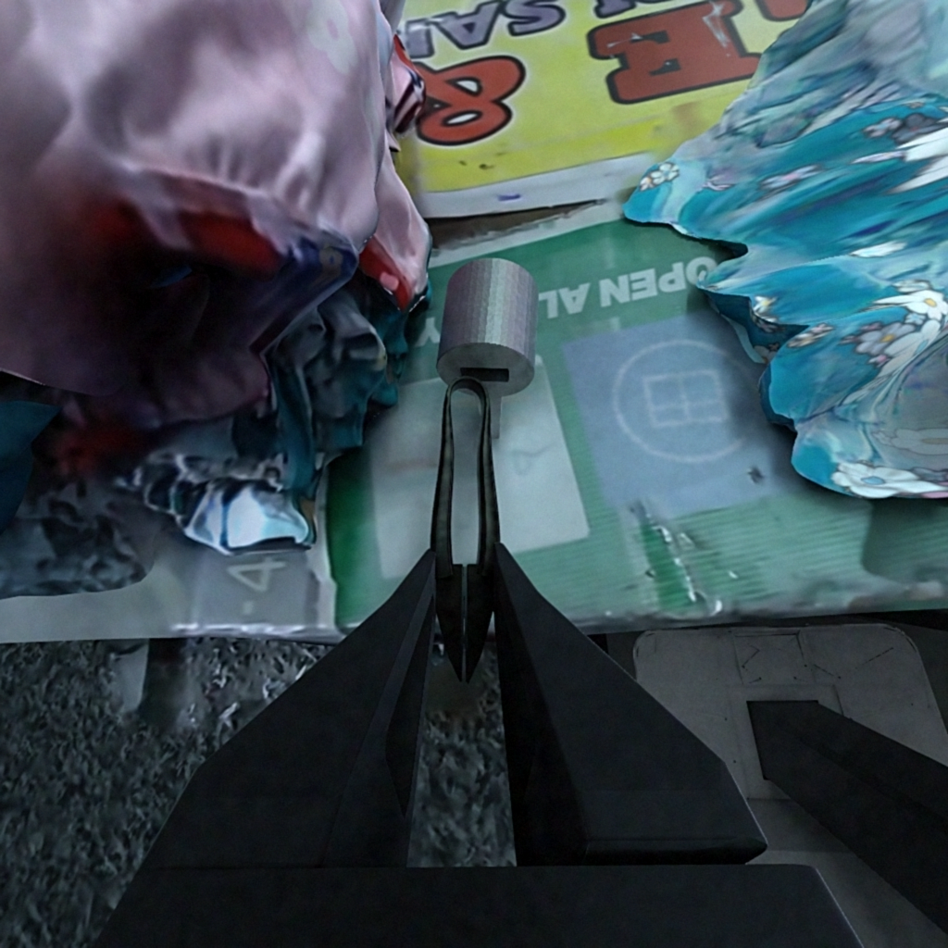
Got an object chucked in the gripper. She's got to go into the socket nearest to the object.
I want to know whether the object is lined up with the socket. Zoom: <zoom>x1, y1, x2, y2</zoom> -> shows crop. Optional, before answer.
<zoom>370, 300, 560, 490</zoom>
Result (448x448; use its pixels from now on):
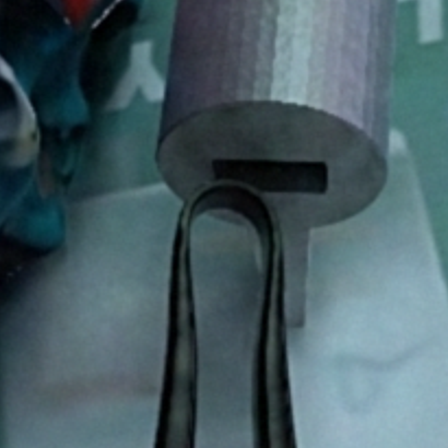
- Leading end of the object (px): (226, 189)
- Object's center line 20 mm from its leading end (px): (226, 303)
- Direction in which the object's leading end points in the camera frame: [0.00, -0.97, 0.23]
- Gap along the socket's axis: 1.9 mm
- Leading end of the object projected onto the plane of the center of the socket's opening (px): (228, 179)
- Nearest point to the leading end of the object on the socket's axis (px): (269, 187)
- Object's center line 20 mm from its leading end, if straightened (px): (214, 303)
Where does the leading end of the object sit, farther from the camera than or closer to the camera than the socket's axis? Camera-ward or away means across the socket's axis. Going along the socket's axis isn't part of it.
Farther
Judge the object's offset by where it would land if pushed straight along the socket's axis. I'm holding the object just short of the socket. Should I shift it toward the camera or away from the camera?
I should shift it toward the camera.
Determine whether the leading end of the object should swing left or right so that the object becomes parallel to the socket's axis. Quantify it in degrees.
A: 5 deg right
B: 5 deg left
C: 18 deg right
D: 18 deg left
A
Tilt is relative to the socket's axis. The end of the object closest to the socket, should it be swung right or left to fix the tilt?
It should be swung right.
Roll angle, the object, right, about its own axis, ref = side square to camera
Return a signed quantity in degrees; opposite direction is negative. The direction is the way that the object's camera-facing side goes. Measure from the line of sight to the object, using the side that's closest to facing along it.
9
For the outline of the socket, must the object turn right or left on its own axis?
Left
